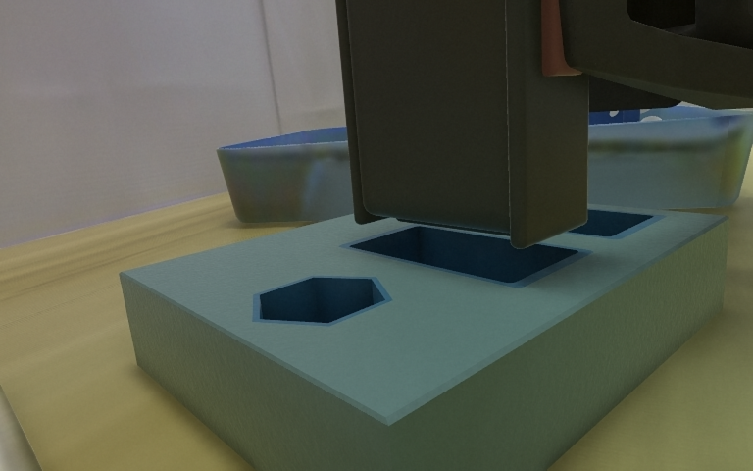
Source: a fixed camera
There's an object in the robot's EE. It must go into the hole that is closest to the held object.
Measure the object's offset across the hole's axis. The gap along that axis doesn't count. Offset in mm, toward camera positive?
2 mm
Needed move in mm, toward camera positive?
-2 mm
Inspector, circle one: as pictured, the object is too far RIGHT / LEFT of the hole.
Right
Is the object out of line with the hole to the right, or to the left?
right
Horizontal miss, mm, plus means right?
2 mm
